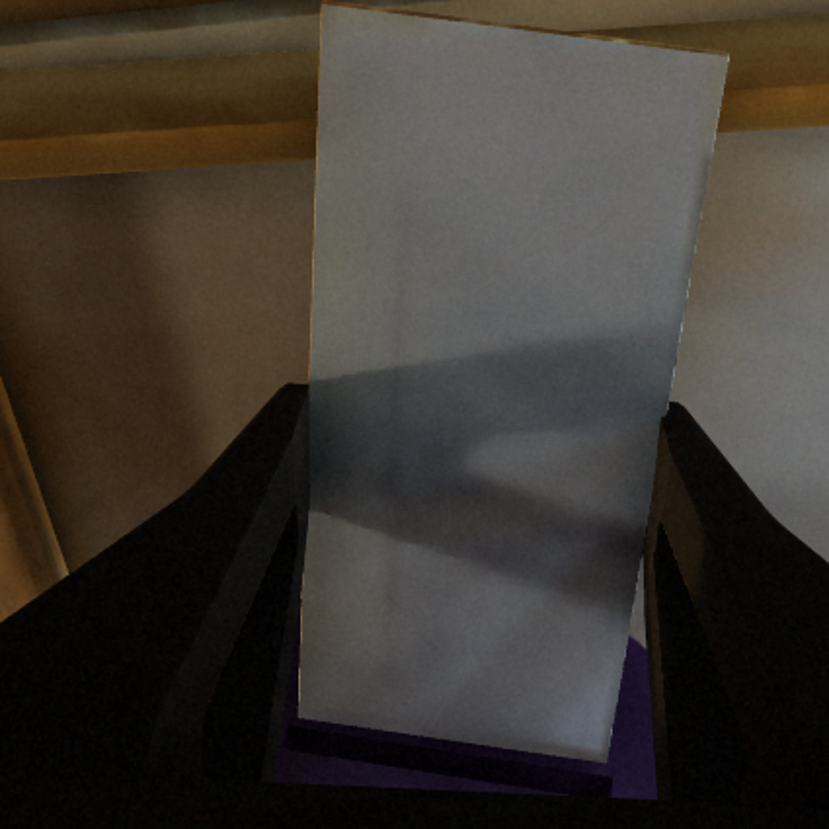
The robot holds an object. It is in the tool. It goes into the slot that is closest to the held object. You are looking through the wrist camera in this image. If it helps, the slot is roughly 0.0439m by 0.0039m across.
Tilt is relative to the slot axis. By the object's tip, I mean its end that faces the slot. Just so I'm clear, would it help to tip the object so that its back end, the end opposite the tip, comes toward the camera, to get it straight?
Yes
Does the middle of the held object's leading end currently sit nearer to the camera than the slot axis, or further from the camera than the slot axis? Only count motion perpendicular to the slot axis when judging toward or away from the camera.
Further
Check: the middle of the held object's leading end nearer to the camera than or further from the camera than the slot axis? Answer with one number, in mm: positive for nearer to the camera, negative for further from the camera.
-2
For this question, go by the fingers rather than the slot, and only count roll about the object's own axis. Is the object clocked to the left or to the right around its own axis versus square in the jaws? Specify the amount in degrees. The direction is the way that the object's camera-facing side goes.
Left, 7 deg
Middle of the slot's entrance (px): (446, 762)
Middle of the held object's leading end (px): (450, 739)
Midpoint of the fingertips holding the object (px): (480, 434)
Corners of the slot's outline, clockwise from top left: (286, 725), (613, 777), (611, 801), (279, 748)
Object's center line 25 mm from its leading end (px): (466, 588)
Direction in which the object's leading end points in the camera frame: [-0.08, 0.85, 0.51]
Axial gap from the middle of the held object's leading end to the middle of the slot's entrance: 2 mm
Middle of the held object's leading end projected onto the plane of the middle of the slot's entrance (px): (449, 751)
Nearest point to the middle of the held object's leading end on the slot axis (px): (447, 751)
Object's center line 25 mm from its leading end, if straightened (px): (462, 608)
